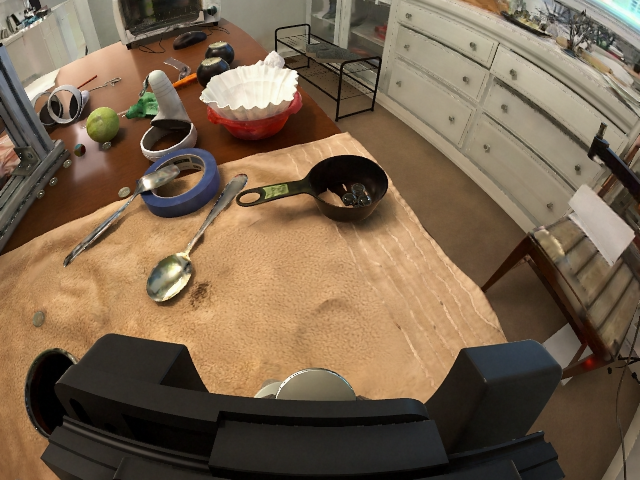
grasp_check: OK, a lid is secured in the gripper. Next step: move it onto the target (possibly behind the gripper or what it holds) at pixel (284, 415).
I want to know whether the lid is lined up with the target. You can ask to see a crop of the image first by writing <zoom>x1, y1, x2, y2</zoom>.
<zoom>220, 220, 480, 480</zoom>
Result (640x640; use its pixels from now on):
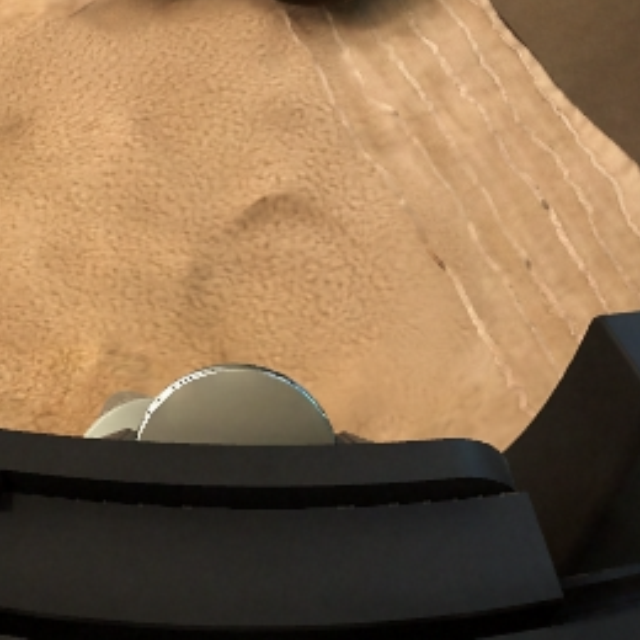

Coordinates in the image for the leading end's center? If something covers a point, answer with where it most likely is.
(235, 461)

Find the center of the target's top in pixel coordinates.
(157, 480)

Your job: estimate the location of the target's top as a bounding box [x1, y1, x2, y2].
[70, 397, 246, 564]

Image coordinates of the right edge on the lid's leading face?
(338, 460)

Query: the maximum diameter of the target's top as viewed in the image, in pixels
177

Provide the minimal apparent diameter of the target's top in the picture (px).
167

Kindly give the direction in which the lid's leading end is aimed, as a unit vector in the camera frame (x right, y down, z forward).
[-0.02, 0.42, 0.91]

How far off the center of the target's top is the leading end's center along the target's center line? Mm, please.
Hard to tell when looking along the axis: probably 0 to 19 mm. A side view would help.

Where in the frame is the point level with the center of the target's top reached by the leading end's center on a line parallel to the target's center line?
(234, 463)

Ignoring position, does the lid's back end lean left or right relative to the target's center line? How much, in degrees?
Can't tell exactly from this view: somewhere between 9 degrees left and 23 degrees right. I'd look again from closer, or from another side.

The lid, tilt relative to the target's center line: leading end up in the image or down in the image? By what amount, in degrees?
Can't tell exactly from this view: somewhere between 20 degrees up and 13 degrees down. A closer look or another angle would help.

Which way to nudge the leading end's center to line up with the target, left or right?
left

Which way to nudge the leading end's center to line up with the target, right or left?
left

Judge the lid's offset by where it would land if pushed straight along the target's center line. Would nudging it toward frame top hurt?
Yes
